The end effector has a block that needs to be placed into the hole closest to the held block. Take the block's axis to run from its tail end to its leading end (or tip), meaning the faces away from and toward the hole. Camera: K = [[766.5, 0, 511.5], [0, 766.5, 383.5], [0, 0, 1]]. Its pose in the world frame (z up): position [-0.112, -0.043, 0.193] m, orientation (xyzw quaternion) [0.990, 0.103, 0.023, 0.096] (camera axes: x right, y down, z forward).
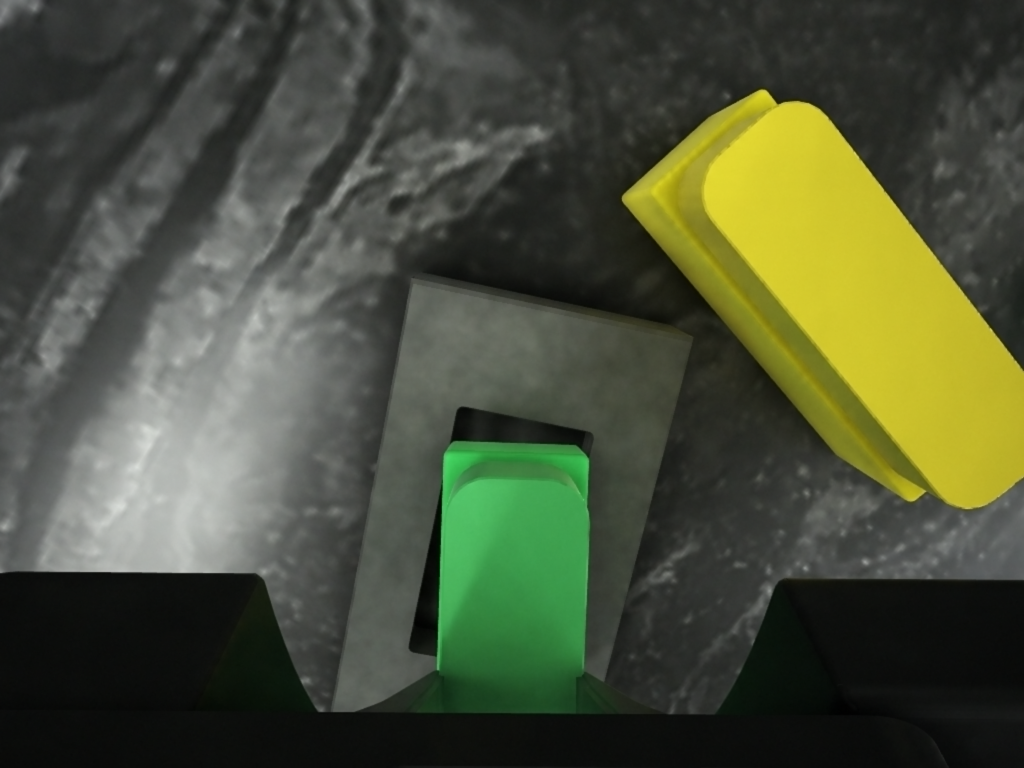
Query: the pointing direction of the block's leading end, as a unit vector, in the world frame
[0.04, -0.14, -0.99]
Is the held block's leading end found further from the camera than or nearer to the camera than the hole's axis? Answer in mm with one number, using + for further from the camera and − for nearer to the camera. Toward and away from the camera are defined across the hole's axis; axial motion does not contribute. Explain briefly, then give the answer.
Leading end at x=510, y=572, hole at x=498, y=545
Gap along the axis ≈ 6.1 mm
Pushed straight in, it lands at x=509, y=561
Its miss has a component of 17.3 px further from the camera
Scale that way ≈ 3.76 px/mm
Offset = 17.3 / 3.76 = 4.6 mm
=> 4.6
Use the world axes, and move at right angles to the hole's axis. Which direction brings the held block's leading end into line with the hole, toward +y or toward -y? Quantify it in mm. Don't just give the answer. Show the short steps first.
Move to the right ≈ -2.5 mm, along [0.97, 0.24, 0.00]
Move further from the camera ≈ -4.6 mm, along [0.24, -0.97, 0.00]
y: -2.5 × 0.24 + -4.6 × -0.97 = 3.9 mm
=> +y, 3.9 mm
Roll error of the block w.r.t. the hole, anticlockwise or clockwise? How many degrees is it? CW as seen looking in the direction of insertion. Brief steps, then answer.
Across its leading end, its midline runs from x=445, y=570 to x=574, y=574
Matched to the hole, that would run from x=446, y=559 to x=573, y=585
So it's rolled about 10° anticlockwise
=> anticlockwise, 10°
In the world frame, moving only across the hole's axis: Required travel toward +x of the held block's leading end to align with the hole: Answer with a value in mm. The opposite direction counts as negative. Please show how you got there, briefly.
Move to the right ≈ -2.5 mm, along [0.97, 0.24, 0.00]
Move further from the camera ≈ -4.6 mm, along [0.24, -0.97, 0.00]
x: -2.5 × 0.97 + -4.6 × 0.24 = -3.5 mm
=> -3.5
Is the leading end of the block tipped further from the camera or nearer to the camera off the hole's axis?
further
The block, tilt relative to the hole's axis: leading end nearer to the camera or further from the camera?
further
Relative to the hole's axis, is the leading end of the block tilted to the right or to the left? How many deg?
0°
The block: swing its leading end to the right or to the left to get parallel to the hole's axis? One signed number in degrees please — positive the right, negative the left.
0
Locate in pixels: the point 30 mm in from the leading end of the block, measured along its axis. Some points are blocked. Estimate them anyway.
x=512, y=616
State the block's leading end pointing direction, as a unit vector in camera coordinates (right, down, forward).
[-0.02, -0.05, 1.00]
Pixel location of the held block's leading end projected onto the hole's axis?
x=499, y=555
